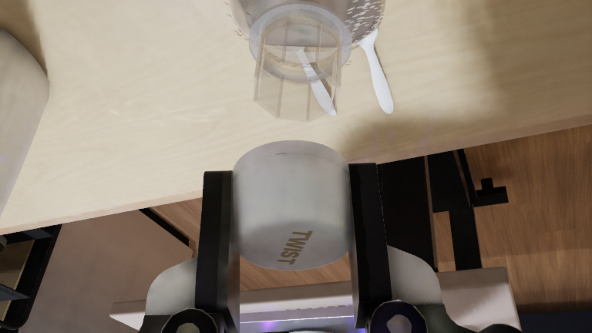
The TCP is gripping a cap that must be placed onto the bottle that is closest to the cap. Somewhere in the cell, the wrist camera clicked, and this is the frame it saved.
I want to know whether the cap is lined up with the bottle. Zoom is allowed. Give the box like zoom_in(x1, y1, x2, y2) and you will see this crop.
zoom_in(120, 40, 380, 300)
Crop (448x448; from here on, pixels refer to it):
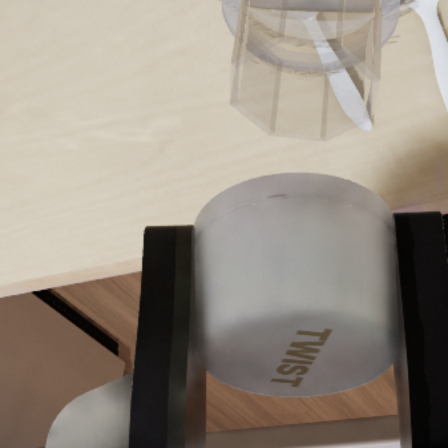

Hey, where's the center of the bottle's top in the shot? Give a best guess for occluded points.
(303, 92)

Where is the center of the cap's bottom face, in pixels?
(294, 234)

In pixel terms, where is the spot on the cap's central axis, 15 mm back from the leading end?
(296, 317)

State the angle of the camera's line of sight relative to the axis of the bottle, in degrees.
48

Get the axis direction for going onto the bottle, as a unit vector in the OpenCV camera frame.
[0.07, -0.83, 0.56]

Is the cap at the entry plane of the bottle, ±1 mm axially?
no

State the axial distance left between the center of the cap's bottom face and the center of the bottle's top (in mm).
25

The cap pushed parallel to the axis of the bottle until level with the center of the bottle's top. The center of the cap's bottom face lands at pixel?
(305, 113)

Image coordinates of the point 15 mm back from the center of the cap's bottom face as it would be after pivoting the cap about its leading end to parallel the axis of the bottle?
(286, 318)

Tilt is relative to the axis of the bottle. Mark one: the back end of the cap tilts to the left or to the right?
right

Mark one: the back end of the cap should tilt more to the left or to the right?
left

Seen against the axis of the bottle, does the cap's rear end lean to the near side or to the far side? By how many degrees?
1° to the near side

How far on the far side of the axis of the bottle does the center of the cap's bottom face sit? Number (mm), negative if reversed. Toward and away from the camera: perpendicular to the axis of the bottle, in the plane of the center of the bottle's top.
5

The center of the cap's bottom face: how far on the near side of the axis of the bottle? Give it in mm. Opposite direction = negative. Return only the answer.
-5
